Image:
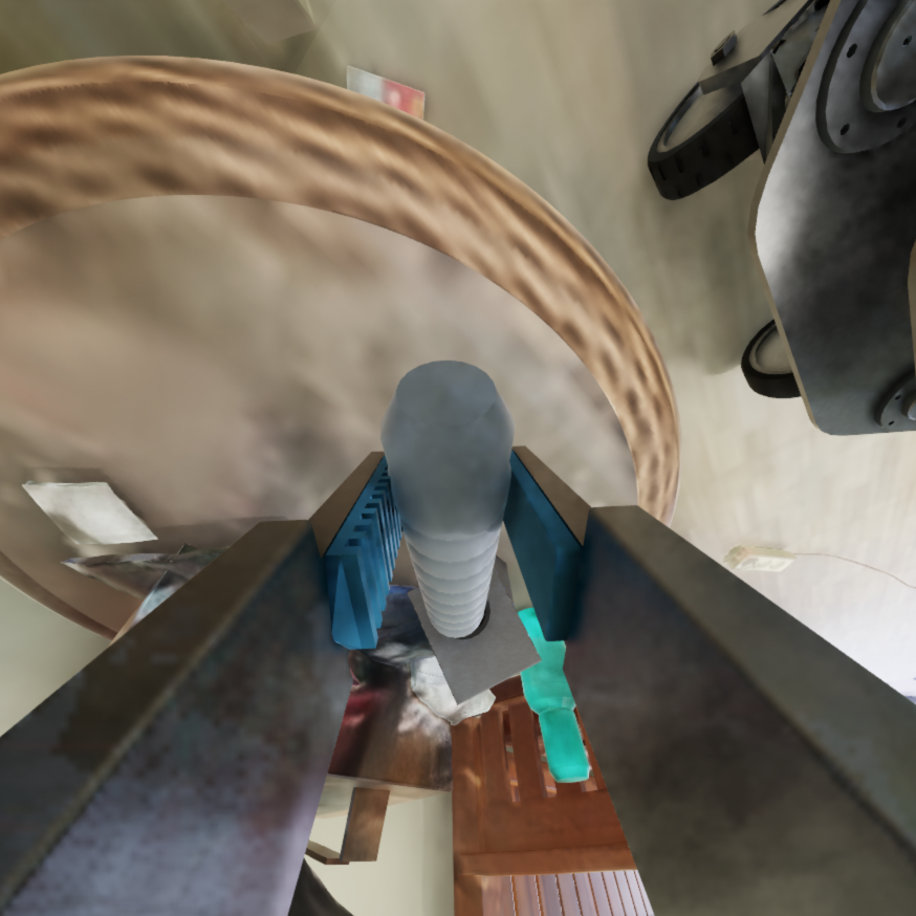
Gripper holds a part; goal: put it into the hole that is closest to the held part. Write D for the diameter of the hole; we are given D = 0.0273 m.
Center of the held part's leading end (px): (456, 610)
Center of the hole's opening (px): (462, 610)
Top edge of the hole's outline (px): (462, 581)
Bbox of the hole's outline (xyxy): [434, 582, 490, 639]
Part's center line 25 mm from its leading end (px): (455, 592)
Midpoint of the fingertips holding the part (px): (450, 482)
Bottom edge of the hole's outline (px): (462, 639)
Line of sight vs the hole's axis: 1°
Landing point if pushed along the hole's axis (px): (456, 610)
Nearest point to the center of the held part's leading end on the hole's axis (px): (462, 610)
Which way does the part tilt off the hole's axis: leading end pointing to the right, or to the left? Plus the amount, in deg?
Left, 1°
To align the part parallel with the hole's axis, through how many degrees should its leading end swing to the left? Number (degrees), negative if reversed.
-1
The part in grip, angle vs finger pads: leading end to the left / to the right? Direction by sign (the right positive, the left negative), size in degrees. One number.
0
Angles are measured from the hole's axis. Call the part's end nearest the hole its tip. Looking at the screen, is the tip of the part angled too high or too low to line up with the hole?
Too low
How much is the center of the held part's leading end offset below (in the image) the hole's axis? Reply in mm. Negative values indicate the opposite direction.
0
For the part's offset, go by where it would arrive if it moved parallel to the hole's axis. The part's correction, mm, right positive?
3 mm
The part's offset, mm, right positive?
-3 mm
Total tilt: 17°
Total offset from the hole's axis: 3 mm
